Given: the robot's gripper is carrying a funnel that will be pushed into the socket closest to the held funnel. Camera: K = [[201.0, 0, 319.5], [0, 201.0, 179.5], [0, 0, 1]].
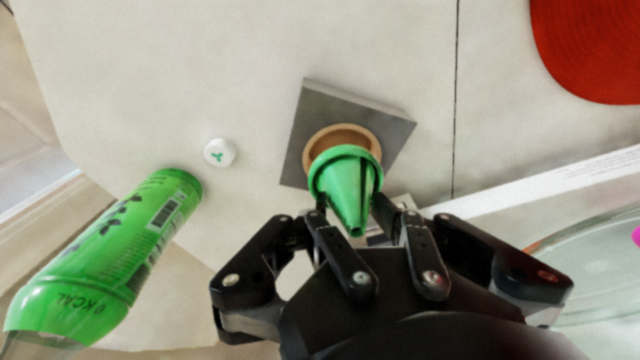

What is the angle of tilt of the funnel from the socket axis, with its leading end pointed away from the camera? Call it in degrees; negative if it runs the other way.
4
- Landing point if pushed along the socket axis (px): (342, 166)
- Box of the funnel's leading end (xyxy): [308, 144, 380, 205]
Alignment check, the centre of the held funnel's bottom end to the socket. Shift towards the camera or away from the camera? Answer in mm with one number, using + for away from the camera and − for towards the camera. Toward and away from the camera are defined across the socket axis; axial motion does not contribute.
-6.2
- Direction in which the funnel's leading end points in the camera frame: [-0.02, -0.55, 0.84]
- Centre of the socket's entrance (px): (341, 161)
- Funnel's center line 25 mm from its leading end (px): (347, 193)
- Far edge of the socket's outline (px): (346, 187)
